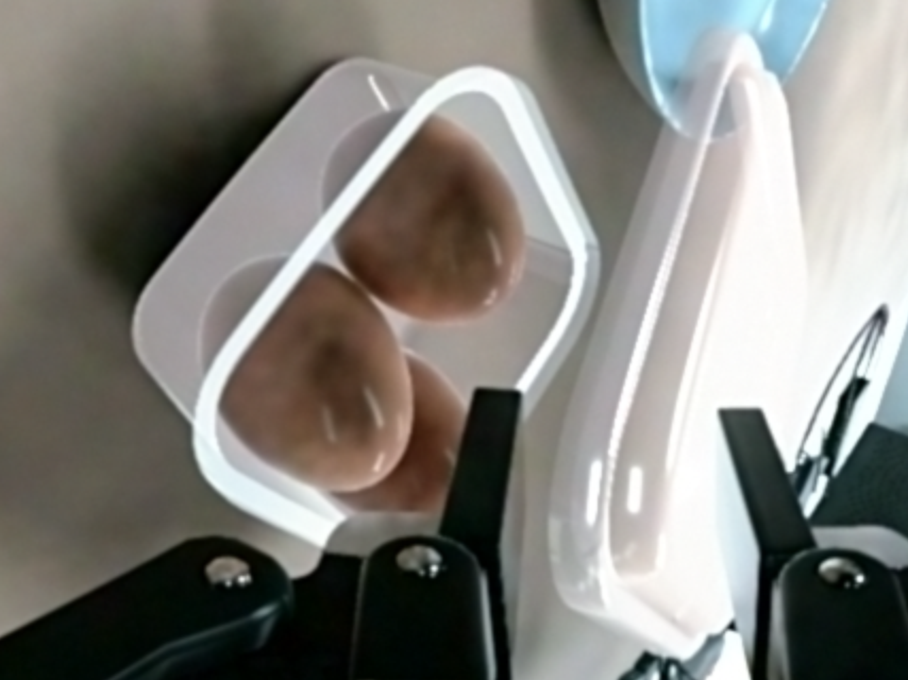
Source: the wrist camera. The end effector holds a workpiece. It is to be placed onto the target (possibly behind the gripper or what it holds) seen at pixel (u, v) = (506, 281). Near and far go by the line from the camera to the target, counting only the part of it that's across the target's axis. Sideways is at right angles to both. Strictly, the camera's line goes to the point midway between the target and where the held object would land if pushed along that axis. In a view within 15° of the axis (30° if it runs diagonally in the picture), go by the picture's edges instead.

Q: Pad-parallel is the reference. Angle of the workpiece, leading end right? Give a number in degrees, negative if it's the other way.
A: -68

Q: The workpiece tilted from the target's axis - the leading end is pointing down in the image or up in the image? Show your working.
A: Leading end at (692, 371)
10 mm back along its center line: (745, 379)
If it were straight, that would be at (741, 392)
The difference has a component of 13.9 px up in the image
At about 5.48 px/mm, that's 13.9 / 5.48 = 2.5 mm
Its rear end leans asin(2.5 / 10) = 14° that way, so its leading end points down in the image
Answer: down

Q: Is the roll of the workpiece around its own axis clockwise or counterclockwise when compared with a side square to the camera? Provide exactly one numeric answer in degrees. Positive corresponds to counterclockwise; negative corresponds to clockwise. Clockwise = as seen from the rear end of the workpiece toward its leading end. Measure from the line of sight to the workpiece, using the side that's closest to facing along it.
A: -22

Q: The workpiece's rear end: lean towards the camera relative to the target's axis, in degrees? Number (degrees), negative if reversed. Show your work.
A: Leading end at (692, 371)
10 mm back along its center line: (745, 379)
If it were straight, that would be at (741, 392)
The difference has a component of 0.6 px away from the camera
At about 1.3 px/mm, that's 0.6 / 1.3 = 0.5 mm
Its rear end leans asin(0.5 / 10) = 3° that way, so its leading end points towards the camera
Answer: -3

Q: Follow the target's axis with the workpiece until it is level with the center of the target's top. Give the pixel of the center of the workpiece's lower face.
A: (511, 284)
